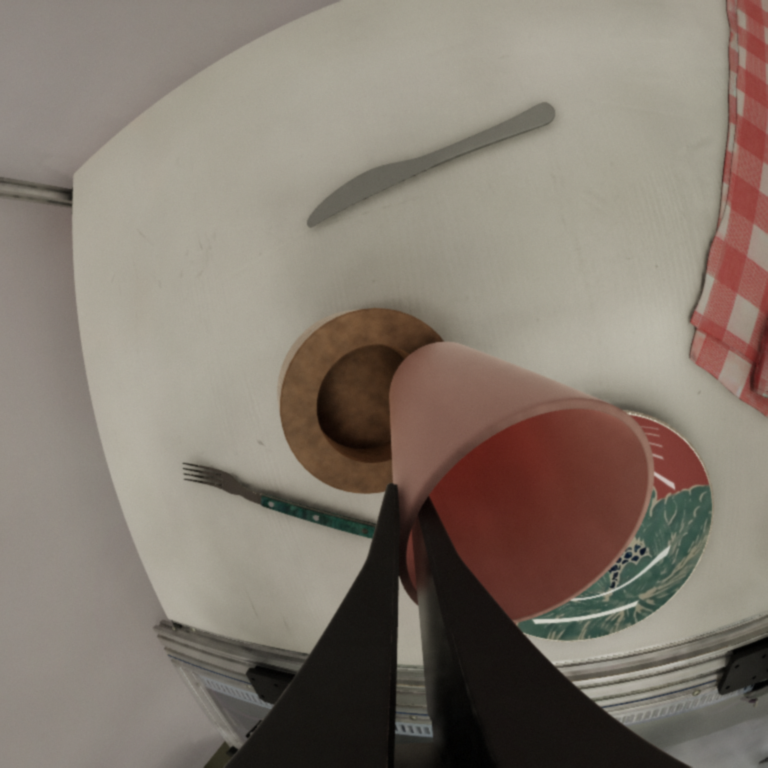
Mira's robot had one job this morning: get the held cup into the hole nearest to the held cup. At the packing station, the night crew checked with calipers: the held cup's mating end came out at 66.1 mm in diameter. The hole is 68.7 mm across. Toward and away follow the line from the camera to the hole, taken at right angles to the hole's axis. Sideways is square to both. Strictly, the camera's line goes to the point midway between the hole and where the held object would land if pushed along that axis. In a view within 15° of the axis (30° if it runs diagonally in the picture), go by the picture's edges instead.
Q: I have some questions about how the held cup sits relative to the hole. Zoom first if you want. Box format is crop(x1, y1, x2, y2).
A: crop(240, 220, 700, 680)
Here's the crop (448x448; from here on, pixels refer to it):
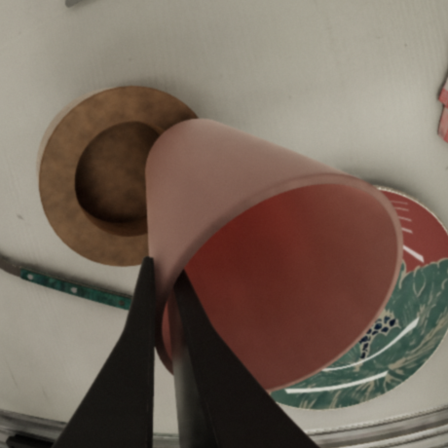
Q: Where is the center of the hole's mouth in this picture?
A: (133, 180)
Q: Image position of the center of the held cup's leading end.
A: (196, 168)
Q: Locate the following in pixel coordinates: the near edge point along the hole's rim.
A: (81, 153)
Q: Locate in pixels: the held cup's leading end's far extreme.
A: (234, 191)
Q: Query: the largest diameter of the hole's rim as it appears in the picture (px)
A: 118 px
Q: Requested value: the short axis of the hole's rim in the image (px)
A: 110 px
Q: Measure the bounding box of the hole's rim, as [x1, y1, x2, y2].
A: [74, 121, 188, 236]
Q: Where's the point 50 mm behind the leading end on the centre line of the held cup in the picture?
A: (221, 204)
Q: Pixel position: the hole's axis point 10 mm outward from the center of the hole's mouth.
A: (138, 184)
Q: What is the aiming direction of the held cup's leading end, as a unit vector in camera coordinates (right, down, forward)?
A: [-0.11, -0.32, 0.94]
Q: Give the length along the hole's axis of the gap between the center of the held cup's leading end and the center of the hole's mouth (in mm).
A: 7.5 mm
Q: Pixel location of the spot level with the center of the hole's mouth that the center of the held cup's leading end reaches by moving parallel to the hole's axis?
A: (190, 166)
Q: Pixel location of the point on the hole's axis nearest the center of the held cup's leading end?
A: (137, 183)
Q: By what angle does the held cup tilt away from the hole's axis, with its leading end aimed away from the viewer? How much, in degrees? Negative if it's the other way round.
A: +5
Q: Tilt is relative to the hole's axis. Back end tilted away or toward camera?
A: toward
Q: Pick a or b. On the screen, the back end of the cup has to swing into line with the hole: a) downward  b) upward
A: b
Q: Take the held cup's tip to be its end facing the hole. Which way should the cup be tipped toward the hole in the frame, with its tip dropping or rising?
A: dropping
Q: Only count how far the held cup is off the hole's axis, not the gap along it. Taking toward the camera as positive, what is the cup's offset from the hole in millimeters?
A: -28.1 mm
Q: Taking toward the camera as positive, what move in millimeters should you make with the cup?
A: 28.1 mm
